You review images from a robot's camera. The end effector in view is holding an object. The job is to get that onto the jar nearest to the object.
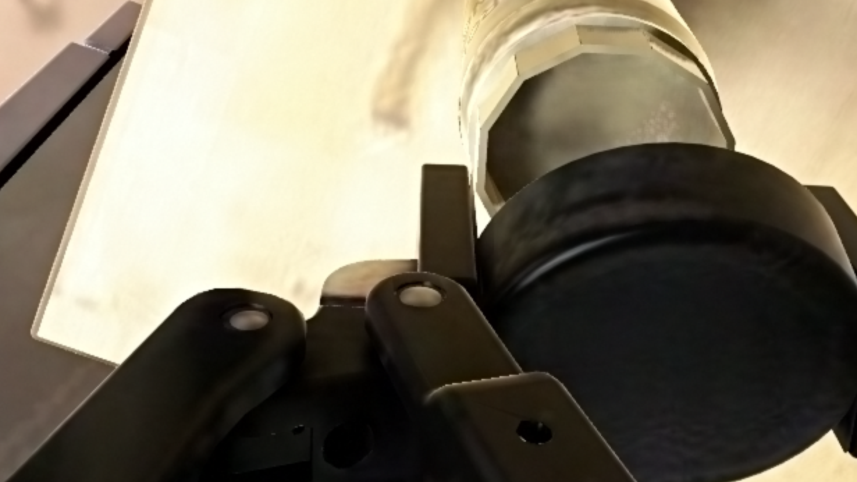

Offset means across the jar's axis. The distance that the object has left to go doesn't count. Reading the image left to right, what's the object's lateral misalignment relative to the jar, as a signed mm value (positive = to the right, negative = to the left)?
+1.1 mm
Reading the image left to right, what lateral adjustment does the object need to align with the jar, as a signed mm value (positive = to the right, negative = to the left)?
-1.1 mm
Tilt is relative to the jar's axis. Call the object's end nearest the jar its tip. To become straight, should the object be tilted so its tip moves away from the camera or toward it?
It should be tilted so its tip moves away from the camera.
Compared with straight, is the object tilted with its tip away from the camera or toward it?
It's tilted with its tip toward the camera.
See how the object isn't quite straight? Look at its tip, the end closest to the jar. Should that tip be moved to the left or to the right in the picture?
Left
